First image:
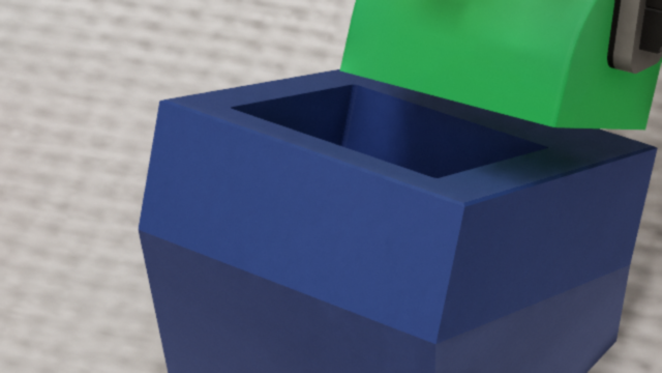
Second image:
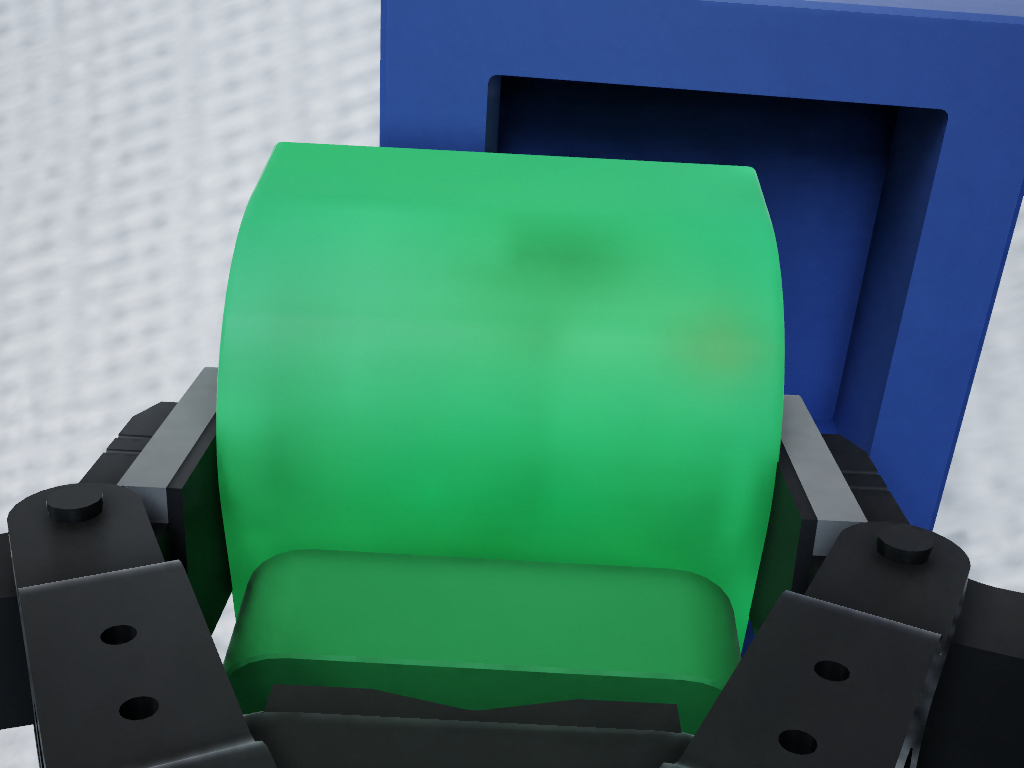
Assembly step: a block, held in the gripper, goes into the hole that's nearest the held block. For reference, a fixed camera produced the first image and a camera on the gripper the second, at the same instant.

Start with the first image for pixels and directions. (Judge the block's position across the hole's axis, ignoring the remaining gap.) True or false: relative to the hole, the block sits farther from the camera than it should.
False
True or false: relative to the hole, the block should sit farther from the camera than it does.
True
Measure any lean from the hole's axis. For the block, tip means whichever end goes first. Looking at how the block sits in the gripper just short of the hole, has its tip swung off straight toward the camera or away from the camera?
Its tip has swung 8° toward the camera.
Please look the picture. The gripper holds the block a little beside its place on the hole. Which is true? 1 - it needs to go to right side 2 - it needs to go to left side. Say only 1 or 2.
2
